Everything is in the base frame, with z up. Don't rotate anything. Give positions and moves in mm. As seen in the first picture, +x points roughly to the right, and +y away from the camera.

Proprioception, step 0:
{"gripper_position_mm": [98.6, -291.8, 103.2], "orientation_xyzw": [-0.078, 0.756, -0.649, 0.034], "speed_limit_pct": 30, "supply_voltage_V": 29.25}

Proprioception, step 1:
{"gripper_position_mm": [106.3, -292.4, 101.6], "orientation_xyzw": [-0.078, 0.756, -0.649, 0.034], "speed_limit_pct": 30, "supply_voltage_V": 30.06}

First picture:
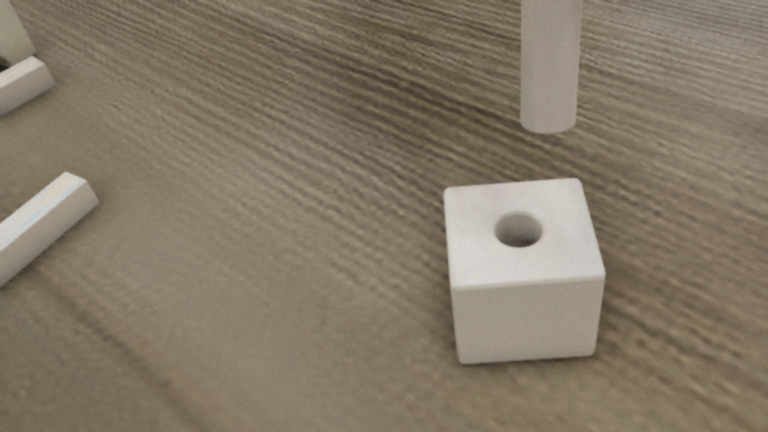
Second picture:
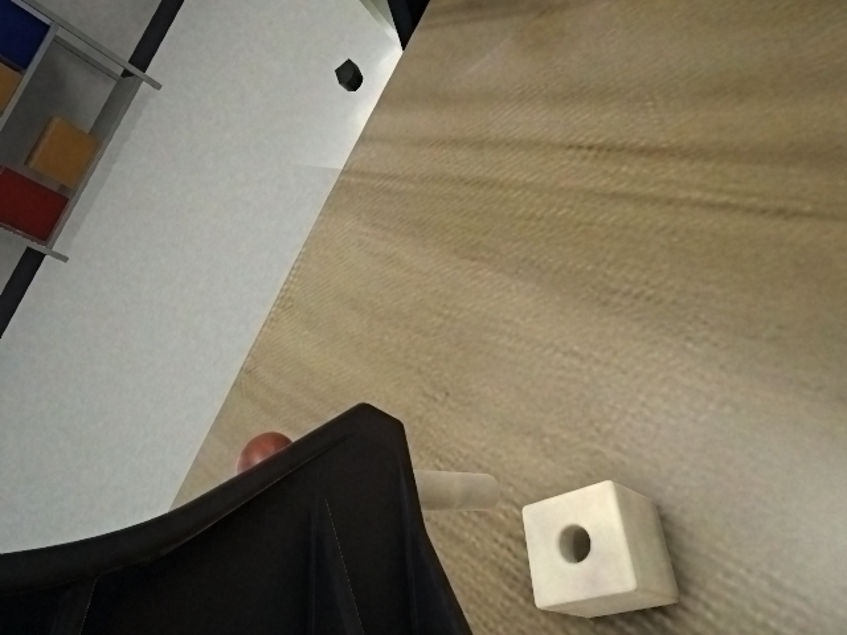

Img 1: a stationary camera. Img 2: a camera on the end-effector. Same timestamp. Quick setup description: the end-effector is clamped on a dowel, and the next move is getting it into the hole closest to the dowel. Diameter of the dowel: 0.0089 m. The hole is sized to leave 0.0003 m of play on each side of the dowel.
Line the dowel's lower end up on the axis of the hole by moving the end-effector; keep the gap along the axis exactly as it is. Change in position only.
[-3.9, 8.1, 0.0]
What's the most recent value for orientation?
[-0.078, 0.756, -0.649, 0.034]
